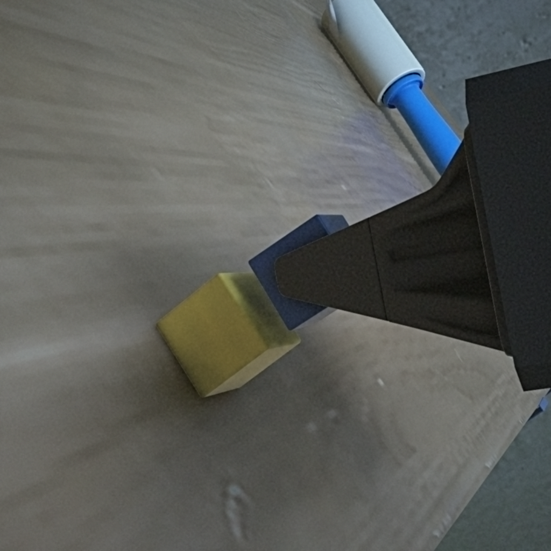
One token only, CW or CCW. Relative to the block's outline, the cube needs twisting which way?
CW
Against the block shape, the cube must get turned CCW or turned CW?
CW
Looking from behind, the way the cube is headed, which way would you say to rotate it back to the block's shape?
Clockwise.
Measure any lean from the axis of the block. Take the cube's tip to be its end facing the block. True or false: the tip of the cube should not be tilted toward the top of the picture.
True
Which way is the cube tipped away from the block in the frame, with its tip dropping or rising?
rising
